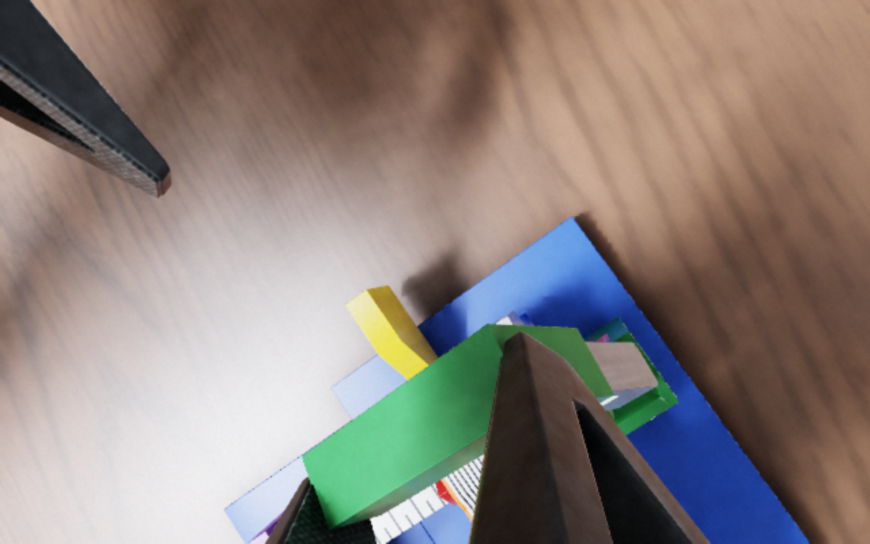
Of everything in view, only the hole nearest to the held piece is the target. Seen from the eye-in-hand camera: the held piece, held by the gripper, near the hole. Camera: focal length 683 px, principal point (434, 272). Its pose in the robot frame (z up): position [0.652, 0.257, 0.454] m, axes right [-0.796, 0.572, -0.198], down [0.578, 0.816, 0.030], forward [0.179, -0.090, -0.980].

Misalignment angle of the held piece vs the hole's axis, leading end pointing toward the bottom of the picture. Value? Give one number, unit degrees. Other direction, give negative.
6
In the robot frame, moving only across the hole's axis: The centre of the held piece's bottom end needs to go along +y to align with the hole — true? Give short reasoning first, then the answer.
Move right ≈ -2.8 mm, along [-0.81, 0.58, 0.00]
Move toward the bottom of the picture ≈ 5.7 mm, along [0.58, 0.81, 0.00]
y: -2.8 × 0.58 + 5.7 × 0.81 = 3.0 mm
Answer: Yes
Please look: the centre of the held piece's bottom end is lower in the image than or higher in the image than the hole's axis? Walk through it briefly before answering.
Leading end at (632, 374), hole at (620, 387)
Gap along the axis ≈ 8.7 mm
Pushed straight in, it lands at (630, 369)
Its miss has a component of 18.6 px toward the top of the picture
Scale that way ≈ 3.23 px/mm
Offset = 18.6 / 3.23 = 5.8 mm
Answer: Higher
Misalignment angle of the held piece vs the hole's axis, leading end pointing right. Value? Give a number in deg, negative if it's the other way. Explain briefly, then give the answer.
Leading end at (632, 374)
50 mm back along its center line: (555, 381)
If it were straight, that would be at (652, 414)
The difference has a component of 96.4 px left
At about 4.48 px/mm, that's 96.4 / 4.48 = 21.5 mm
Its tail end leans asin(21.5 / 50) = 25° that way, so its leading end points right
Answer: 25
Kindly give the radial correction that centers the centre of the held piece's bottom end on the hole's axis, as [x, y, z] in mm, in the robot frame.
[5.6, 3.0, 0.0]
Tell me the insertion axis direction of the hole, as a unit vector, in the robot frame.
[0.00, 0.00, -1.00]
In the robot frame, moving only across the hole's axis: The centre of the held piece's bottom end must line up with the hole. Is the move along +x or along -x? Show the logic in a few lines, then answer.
Move right ≈ -2.8 mm, along [-0.81, 0.58, 0.00]
Move toward the bottom of the picture ≈ 5.7 mm, along [0.58, 0.81, 0.00]
x: -2.8 × -0.81 + 5.7 × 0.58 = 5.6 mm
Answer: +x
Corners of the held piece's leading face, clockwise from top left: (607, 366), (639, 347), (659, 382), (626, 401)
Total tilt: 26°
